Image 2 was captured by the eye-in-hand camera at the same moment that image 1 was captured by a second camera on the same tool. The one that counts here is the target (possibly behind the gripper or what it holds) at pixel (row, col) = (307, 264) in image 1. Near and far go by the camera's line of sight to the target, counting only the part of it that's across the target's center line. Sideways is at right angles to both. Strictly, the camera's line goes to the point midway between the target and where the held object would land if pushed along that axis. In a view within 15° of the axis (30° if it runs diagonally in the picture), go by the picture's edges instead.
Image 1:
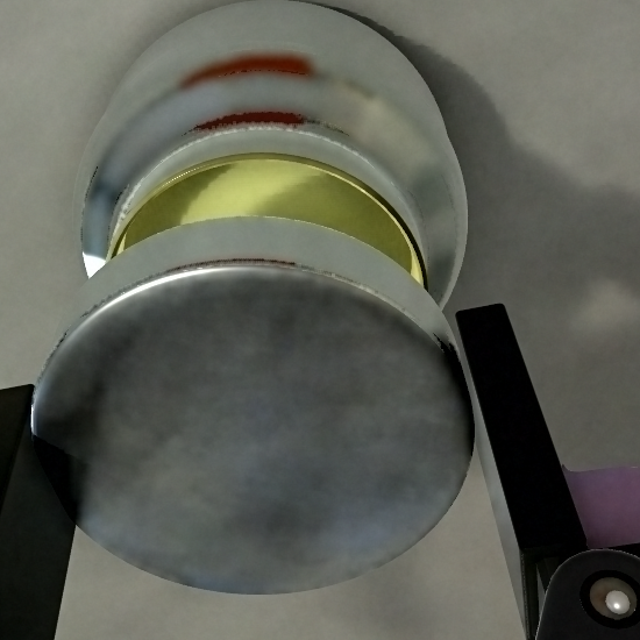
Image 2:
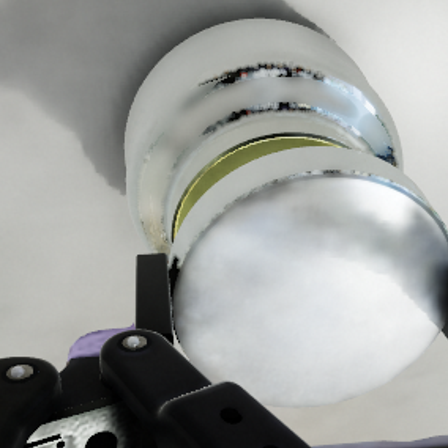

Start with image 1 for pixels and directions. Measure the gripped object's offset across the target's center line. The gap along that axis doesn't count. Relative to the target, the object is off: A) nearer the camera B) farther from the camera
B
